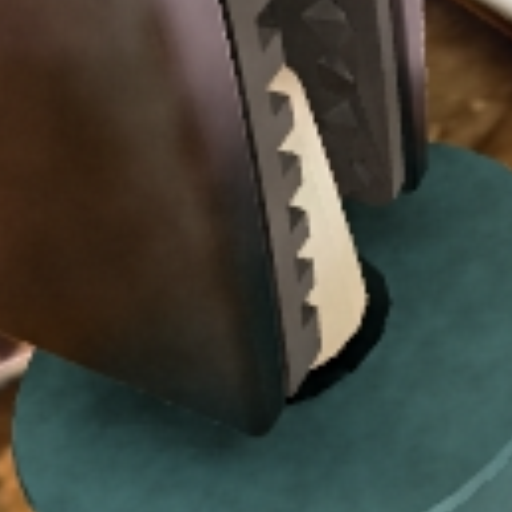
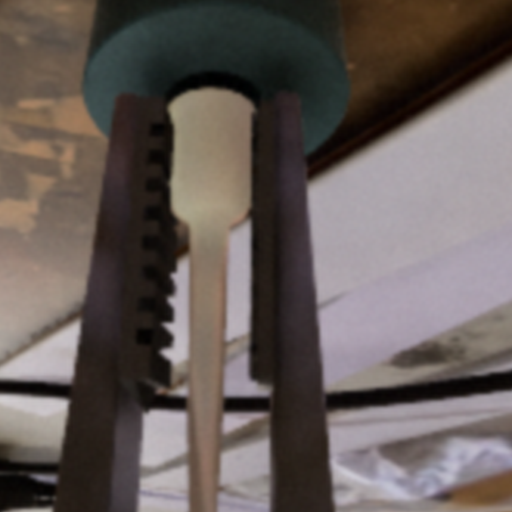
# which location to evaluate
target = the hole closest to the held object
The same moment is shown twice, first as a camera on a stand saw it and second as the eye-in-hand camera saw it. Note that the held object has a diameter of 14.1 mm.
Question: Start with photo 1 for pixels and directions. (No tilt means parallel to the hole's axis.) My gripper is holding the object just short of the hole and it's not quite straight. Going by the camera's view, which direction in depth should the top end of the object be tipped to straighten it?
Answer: Away from the camera
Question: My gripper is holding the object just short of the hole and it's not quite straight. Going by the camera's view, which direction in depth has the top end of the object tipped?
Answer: Toward the camera
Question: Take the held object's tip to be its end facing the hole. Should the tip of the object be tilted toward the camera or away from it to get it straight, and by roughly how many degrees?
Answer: Toward the camera, 5.1°
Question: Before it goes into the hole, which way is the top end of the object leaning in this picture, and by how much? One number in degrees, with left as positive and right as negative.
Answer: -5.2°
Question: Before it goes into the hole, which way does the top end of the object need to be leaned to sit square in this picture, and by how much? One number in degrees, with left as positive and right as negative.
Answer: 5.2°
